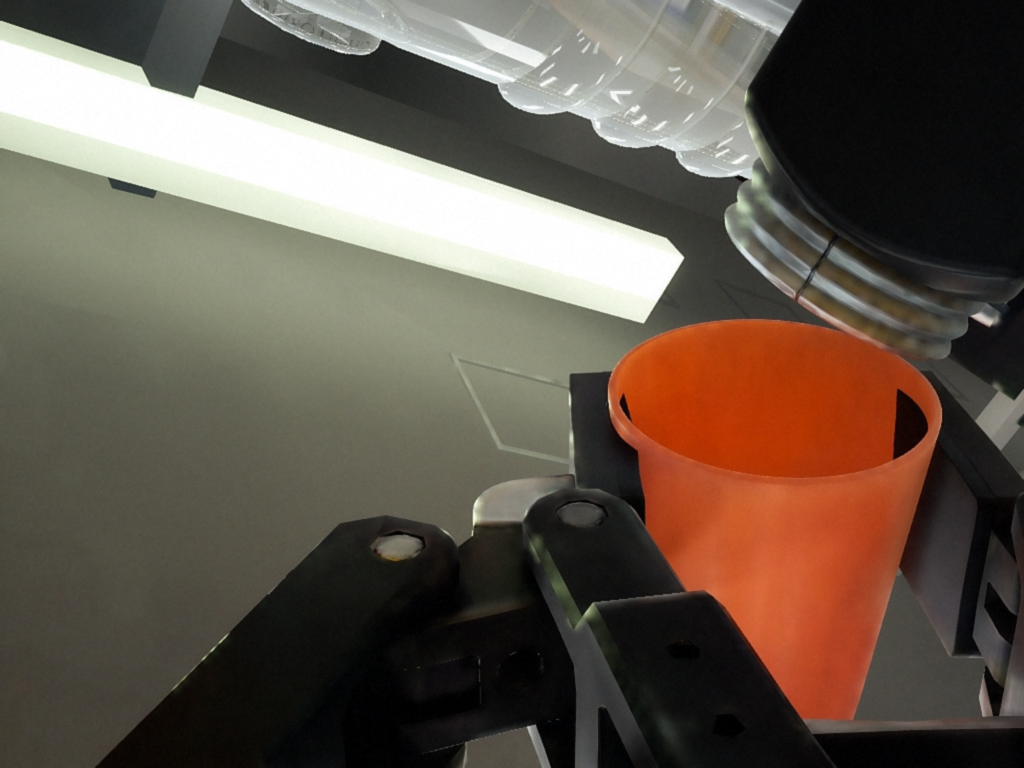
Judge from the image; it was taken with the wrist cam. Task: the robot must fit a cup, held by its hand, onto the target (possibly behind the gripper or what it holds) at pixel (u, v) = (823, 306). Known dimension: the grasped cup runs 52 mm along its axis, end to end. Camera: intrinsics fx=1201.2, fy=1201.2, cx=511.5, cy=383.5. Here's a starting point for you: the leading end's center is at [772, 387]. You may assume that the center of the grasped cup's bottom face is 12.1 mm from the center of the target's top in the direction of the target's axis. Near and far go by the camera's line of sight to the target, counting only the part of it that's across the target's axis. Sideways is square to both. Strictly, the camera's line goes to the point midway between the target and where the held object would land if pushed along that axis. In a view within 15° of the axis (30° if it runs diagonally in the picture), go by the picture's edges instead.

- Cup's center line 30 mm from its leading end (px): [755, 581]
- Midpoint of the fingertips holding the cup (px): [742, 431]
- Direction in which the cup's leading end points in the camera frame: [-0.03, -0.88, -0.48]
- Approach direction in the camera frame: [0.46, -0.79, -0.41]
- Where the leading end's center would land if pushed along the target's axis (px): [827, 307]
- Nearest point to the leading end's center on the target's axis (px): [768, 386]
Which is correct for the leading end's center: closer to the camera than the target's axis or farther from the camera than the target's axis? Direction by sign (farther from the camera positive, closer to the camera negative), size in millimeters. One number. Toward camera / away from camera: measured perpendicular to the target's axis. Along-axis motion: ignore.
0.3
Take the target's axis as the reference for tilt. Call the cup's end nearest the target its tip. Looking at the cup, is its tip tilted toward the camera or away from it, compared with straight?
toward
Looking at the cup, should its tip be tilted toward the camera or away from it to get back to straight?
away
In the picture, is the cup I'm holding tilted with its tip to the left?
Yes
